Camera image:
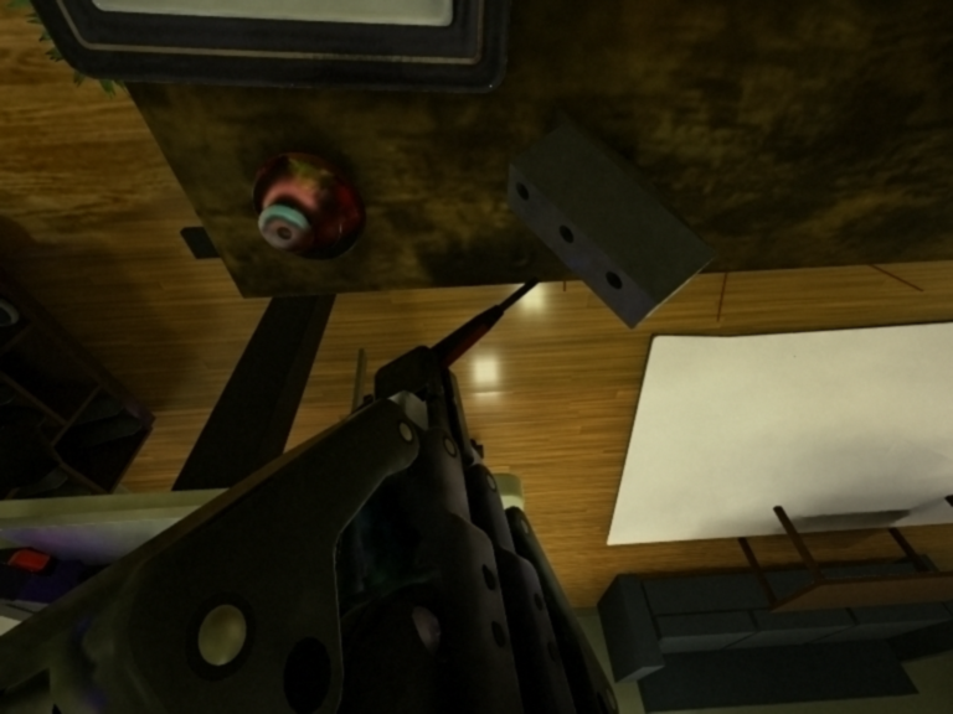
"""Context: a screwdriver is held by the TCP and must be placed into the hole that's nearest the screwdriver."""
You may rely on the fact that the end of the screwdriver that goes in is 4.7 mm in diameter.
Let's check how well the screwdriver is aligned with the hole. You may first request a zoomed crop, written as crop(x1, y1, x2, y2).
crop(460, 170, 630, 340)
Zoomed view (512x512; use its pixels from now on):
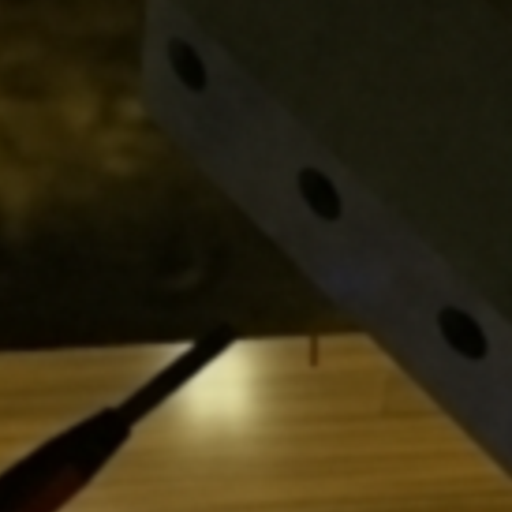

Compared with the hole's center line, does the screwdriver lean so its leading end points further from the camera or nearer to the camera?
Nearer

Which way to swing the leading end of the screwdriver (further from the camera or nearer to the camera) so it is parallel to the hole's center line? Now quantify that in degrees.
Further, 7°

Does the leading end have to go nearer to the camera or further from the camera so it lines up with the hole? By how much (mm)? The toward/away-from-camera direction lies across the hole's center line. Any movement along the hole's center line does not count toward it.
Further, 3.1 mm

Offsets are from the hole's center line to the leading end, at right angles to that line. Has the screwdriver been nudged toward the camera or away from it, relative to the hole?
Toward it

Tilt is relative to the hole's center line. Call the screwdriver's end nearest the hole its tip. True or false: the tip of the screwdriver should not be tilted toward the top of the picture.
True

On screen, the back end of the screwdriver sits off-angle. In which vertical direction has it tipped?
Down

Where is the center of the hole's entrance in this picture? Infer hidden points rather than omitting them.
[319, 194]

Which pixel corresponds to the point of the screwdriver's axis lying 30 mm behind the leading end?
[27, 497]

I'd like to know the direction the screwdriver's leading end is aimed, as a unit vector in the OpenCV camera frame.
[0.77, -0.64, 0.03]

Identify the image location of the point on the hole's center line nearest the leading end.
[190, 294]

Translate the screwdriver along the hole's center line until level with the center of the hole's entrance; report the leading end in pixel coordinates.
[360, 227]

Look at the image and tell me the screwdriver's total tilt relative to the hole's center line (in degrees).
7°
